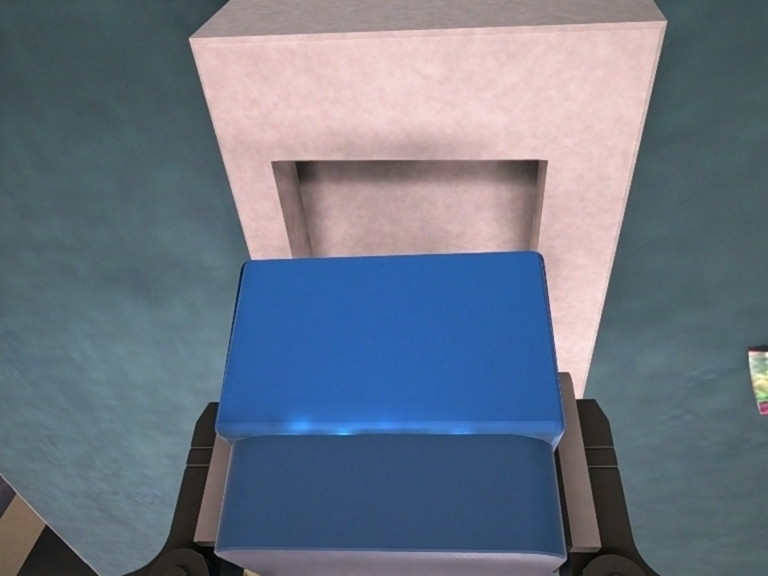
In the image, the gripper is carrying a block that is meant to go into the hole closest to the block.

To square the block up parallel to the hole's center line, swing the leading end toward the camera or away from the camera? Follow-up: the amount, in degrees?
away, 16 degrees
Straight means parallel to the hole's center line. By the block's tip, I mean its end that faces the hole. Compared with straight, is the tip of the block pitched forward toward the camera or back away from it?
The tip is pitched forward toward the camera.
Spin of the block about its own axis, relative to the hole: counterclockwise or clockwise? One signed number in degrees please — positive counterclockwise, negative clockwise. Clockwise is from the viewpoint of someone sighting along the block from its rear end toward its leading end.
0
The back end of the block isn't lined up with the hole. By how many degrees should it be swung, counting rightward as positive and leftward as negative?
-7°
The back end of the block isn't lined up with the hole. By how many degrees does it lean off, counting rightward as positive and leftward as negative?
+7°
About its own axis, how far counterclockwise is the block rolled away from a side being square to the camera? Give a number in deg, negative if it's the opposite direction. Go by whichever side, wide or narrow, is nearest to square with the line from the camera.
+4
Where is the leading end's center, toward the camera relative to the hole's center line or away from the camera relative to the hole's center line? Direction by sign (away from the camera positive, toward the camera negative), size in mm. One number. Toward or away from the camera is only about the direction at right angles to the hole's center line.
-0.1
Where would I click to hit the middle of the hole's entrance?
(411, 268)
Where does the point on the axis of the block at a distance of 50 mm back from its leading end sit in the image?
(396, 538)
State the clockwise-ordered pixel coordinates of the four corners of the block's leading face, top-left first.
(242, 259), (542, 250), (514, 375), (303, 378)
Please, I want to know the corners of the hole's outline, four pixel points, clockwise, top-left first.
(270, 160), (548, 159), (525, 355), (312, 346)
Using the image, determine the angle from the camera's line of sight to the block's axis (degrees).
62 degrees
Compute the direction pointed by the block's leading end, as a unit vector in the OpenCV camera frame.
[0.03, -0.85, 0.53]
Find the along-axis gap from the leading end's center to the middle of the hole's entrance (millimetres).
23.7 mm
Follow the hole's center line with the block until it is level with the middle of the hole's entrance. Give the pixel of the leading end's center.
(408, 267)
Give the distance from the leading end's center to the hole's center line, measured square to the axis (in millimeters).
0.6 mm
